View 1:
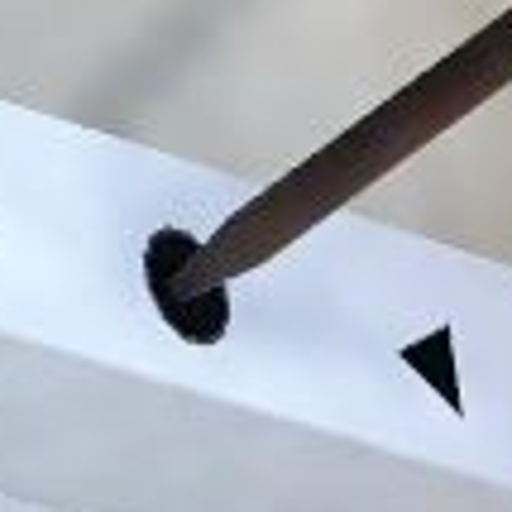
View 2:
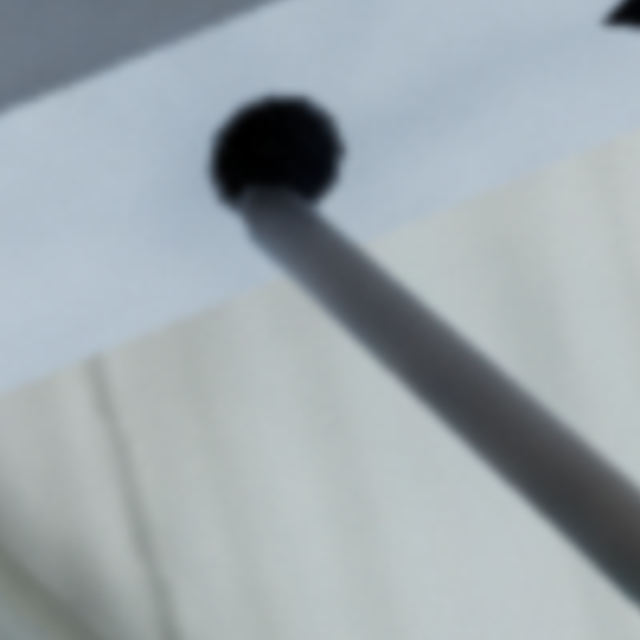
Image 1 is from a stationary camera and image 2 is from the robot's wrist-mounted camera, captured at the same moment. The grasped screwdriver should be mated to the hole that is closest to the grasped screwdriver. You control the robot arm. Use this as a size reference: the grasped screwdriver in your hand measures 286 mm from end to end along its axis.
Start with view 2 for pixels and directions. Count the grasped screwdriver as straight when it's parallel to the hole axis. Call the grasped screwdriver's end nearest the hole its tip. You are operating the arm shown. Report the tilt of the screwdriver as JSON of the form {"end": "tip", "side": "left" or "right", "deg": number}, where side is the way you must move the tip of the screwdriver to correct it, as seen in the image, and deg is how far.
{"end": "tip", "side": "left", "deg": 3}
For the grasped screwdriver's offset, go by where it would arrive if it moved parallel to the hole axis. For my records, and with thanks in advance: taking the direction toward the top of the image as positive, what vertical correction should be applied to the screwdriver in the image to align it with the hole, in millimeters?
+3 mm
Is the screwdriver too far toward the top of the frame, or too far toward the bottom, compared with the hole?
Too far toward the bottom
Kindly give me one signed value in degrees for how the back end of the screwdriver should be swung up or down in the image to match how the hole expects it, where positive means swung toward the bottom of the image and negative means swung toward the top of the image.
+11°
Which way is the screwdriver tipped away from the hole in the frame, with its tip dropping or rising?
dropping
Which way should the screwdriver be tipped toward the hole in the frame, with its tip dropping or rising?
rising
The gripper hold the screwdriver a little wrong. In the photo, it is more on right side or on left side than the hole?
Left side
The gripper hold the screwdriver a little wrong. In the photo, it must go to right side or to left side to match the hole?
Right side
